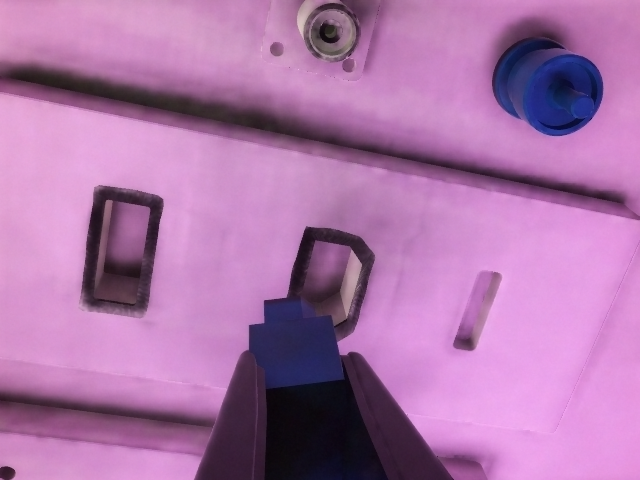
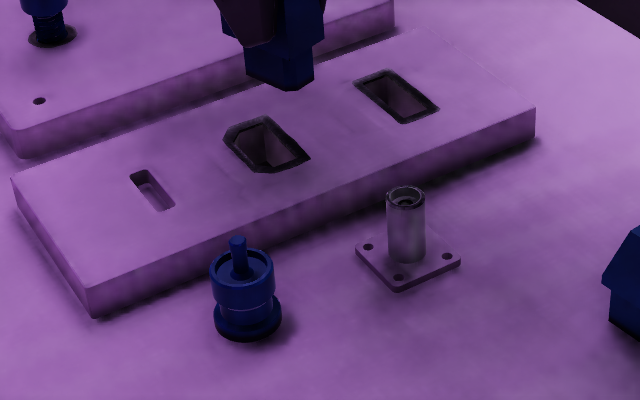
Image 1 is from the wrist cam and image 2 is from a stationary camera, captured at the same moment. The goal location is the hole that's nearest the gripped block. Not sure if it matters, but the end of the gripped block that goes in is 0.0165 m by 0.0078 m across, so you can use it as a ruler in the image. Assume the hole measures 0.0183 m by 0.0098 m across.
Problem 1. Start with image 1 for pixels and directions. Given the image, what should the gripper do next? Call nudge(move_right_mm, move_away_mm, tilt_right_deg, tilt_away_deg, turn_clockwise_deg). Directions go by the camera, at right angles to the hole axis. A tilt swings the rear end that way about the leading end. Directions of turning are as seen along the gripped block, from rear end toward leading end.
nudge(7.5, 0.2, 0, 0, 18)

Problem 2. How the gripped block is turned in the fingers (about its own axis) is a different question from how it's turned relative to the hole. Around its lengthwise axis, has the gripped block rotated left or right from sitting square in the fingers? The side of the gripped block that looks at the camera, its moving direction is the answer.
Left
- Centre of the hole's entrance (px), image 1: (329, 289)
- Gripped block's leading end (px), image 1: (293, 342)
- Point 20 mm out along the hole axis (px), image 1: (343, 349)
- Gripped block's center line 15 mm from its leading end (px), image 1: (299, 398)
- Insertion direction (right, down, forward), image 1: [-0.10, -0.41, 0.91]
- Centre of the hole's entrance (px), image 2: (262, 146)
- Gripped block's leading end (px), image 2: (277, 75)
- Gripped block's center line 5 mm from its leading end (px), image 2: (275, 57)
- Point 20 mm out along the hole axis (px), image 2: (253, 74)
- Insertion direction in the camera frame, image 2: [0.07, 0.79, 0.61]
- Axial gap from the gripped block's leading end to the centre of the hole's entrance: 15.6 mm
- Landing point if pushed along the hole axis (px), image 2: (282, 131)
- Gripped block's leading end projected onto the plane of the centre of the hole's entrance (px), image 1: (288, 295)

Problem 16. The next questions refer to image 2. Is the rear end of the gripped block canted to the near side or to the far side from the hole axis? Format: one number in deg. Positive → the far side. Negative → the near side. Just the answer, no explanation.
0

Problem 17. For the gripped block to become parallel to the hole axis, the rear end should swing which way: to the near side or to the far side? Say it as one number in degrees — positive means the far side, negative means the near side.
0
